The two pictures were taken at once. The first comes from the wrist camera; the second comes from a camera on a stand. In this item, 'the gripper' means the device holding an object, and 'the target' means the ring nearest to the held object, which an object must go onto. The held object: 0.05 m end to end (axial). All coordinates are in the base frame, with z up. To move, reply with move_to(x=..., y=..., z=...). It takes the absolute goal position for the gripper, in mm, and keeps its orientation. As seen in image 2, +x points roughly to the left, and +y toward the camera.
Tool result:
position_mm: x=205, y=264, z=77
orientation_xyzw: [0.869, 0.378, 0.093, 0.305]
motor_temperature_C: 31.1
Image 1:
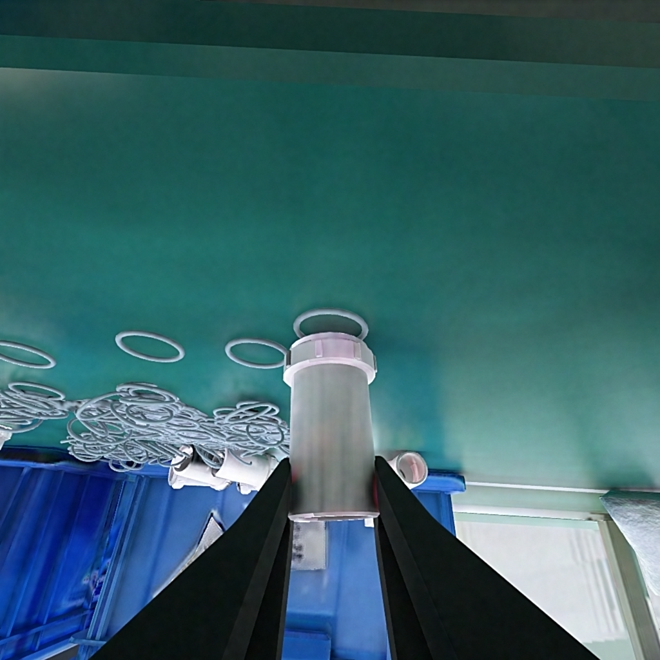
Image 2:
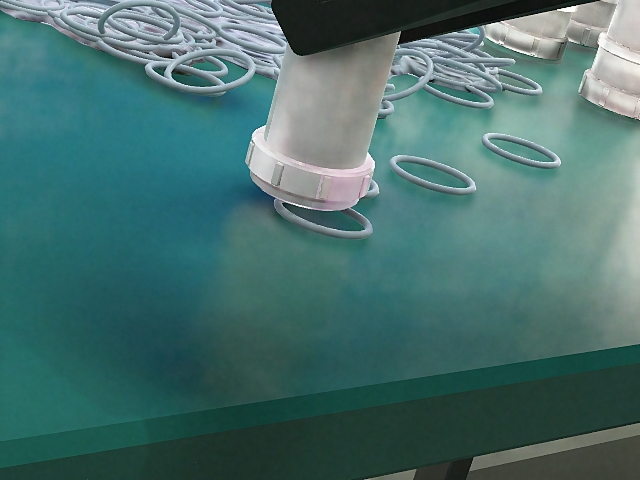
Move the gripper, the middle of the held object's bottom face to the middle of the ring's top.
move_to(x=199, y=270, z=74)
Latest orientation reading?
[0.869, 0.378, 0.093, 0.305]
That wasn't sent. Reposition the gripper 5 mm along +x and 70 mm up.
move_to(x=210, y=264, z=147)
